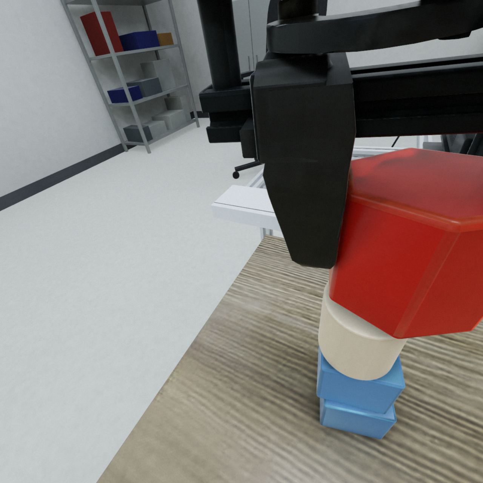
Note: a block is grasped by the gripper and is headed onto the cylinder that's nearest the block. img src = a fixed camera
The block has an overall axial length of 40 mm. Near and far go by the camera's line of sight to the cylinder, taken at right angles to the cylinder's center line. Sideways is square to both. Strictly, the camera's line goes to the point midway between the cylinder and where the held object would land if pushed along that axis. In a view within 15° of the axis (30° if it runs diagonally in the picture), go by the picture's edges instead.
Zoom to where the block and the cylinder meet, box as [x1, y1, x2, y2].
[193, 100, 483, 390]
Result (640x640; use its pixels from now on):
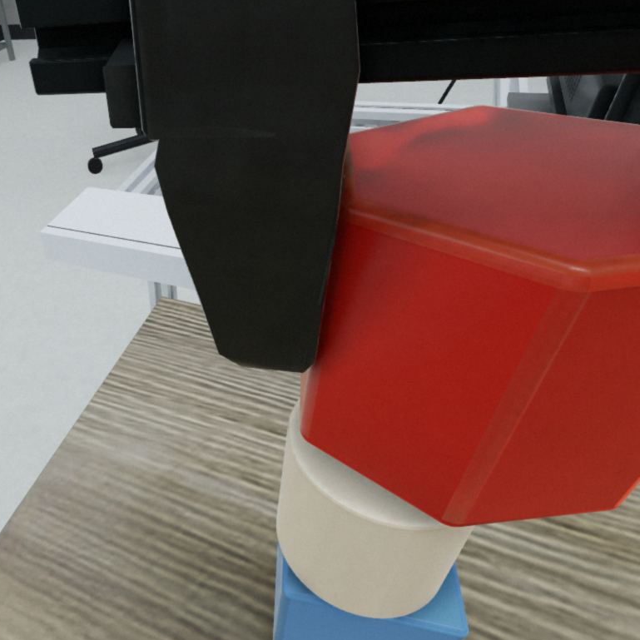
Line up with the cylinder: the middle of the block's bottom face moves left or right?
left
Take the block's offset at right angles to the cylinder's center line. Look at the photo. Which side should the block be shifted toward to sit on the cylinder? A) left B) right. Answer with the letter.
A
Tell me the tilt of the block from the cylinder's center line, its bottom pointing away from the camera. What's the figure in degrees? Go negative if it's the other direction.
-1
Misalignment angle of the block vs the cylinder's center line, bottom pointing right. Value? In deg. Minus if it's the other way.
-1
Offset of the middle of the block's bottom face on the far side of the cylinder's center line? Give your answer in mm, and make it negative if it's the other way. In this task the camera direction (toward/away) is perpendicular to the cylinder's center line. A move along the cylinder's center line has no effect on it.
6.1
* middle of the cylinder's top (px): (386, 438)
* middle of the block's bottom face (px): (426, 411)
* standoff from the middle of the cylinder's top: 2.1 mm
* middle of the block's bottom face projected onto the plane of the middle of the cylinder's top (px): (423, 420)
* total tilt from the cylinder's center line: 1°
